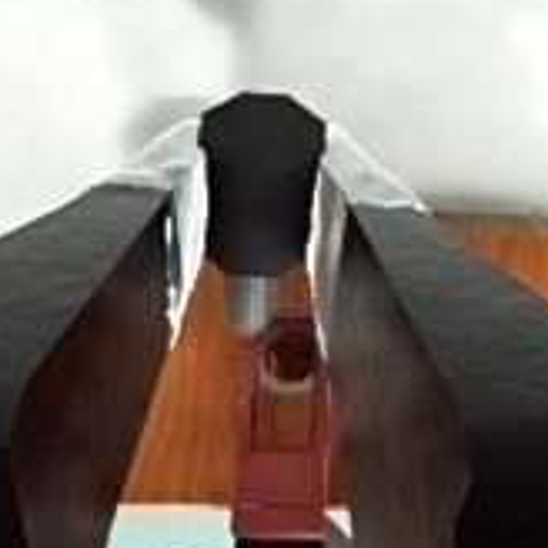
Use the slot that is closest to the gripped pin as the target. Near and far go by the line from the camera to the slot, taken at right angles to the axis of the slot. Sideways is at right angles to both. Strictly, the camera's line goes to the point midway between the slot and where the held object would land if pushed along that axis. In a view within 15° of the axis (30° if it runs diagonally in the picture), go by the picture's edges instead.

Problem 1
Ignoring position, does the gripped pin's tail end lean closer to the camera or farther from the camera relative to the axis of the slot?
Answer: Farther
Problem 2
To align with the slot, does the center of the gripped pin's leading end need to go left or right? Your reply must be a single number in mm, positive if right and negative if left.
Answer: 0.6
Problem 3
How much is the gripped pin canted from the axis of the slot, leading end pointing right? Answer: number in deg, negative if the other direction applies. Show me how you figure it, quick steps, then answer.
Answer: Leading end at (247,324)
30 mm back along its center line: (257,196)
If it were straight, that would be at (195,233)
The difference has a component of 72.8 px right
At about 7.27 px/mm, that's 72.8 / 7.27 = 10.0 mm
Its tail end leans asin(10.0 / 30) = 19° that way, so its leading end points left
Answer: -19
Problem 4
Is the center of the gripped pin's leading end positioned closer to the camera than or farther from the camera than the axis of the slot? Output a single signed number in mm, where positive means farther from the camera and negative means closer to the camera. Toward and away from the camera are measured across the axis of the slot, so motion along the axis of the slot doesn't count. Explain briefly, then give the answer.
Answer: Leading end at (247,324), slot at (285,384)
Gap along the axis ≈ 22.9 mm
Pushed straight in, it lands at (277,376)
Its miss has a component of 10.8 px farther from the camera
Scale that way ≈ 5.03 px/mm
Offset = 10.8 / 5.03 = 2.1 mm
Answer: 2.1
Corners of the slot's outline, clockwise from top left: (262,323), (316,321), (310,448), (252,449)
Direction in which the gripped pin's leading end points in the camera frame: [-0.03, 0.76, 0.64]
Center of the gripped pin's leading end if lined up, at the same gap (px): (256,332)
